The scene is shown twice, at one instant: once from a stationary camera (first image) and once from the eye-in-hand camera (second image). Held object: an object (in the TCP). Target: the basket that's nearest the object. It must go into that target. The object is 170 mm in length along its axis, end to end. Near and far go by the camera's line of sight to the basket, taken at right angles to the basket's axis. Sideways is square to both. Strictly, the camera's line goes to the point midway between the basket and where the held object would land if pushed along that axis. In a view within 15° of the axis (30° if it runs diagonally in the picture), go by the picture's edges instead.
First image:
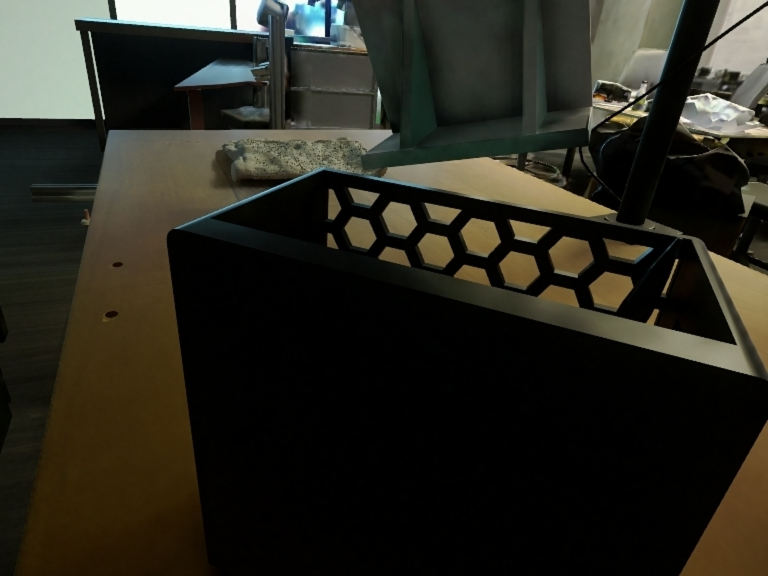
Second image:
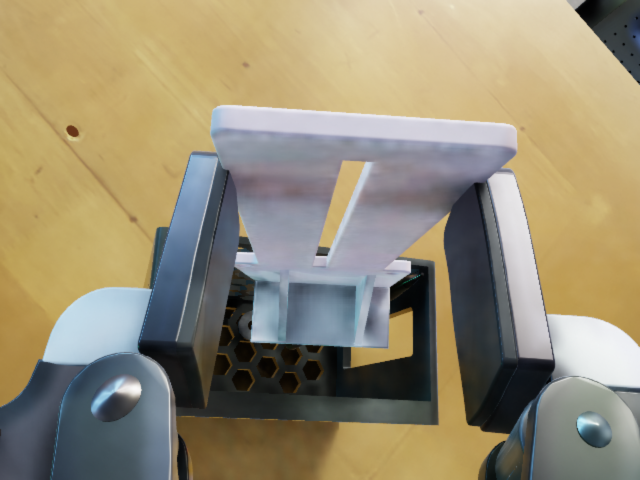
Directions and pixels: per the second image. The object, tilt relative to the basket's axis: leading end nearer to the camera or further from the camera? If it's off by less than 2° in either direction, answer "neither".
Further
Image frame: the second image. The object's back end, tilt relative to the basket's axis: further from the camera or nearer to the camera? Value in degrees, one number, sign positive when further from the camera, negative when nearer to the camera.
-16
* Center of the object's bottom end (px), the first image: (478, 144)
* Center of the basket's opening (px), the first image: (464, 229)
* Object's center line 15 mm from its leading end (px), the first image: (471, 84)
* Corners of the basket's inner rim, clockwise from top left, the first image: (208, 218), (323, 170), (691, 239), (738, 346)
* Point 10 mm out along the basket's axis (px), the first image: (469, 195)
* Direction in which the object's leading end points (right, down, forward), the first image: [0.20, 0.87, 0.44]
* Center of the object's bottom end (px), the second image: (321, 310)
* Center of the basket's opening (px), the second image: (304, 320)
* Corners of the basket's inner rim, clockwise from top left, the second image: (169, 234), (428, 265), (431, 401), (151, 388)
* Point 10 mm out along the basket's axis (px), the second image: (311, 317)
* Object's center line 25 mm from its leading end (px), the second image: (325, 304)
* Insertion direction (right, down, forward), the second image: [-0.31, 0.27, 0.91]
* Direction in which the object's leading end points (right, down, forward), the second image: [-0.05, 0.20, 0.98]
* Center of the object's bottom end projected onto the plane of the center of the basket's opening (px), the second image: (304, 318)
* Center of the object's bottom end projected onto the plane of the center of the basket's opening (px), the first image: (464, 228)
